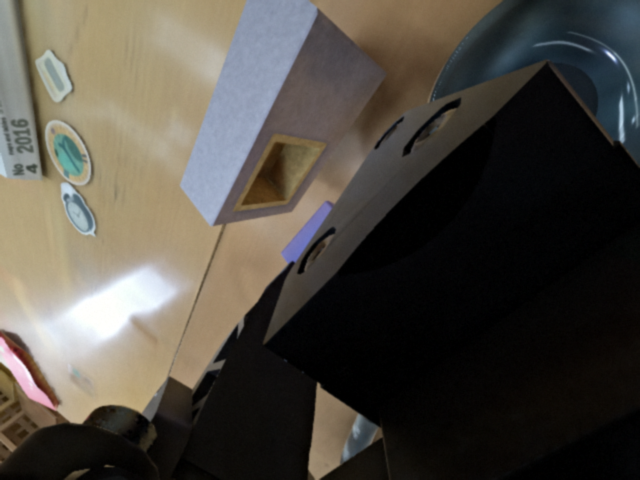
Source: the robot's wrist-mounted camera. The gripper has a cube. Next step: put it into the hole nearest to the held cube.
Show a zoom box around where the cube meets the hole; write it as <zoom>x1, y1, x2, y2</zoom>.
<zoom>200, 90, 420, 310</zoom>
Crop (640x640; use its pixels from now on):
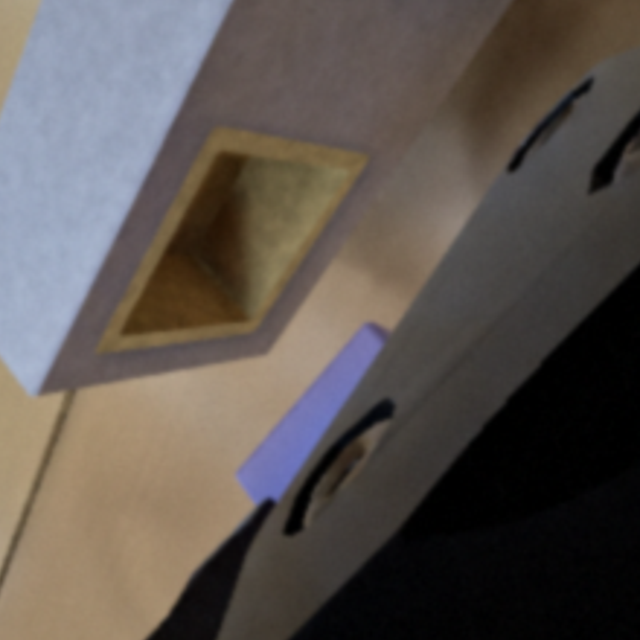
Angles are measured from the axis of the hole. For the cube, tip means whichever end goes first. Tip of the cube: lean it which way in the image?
Left
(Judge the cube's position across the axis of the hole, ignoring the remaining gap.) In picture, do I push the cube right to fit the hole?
Yes
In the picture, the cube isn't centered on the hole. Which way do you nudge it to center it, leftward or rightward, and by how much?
Rightward, 3.7 mm
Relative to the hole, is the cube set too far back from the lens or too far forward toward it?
Too far back from the lens, 8.1 mm.
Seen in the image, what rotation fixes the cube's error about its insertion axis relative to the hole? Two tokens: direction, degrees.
anticlockwise 13
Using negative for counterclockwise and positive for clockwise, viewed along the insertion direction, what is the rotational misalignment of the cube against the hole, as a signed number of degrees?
+13°
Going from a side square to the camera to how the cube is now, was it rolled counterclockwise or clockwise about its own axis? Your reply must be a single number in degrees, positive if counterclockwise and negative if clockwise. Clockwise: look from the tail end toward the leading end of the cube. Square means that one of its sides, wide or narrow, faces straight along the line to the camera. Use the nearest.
19
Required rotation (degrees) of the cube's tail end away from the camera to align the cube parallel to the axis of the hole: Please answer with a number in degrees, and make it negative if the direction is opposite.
11
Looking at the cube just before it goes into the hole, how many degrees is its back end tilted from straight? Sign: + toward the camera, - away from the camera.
+11°
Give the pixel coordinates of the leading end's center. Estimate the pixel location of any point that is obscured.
(348, 410)
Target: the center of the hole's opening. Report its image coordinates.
(238, 250)
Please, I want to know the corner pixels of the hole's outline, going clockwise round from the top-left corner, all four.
(218, 150), (350, 170), (251, 321), (117, 337)
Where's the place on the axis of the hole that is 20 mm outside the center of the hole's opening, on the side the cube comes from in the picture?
(322, 344)
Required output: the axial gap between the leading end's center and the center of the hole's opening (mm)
27.6 mm
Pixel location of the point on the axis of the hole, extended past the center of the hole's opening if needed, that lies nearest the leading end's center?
(357, 382)
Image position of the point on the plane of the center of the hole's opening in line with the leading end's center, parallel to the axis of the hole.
(237, 286)
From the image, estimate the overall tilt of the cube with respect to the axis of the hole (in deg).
11°
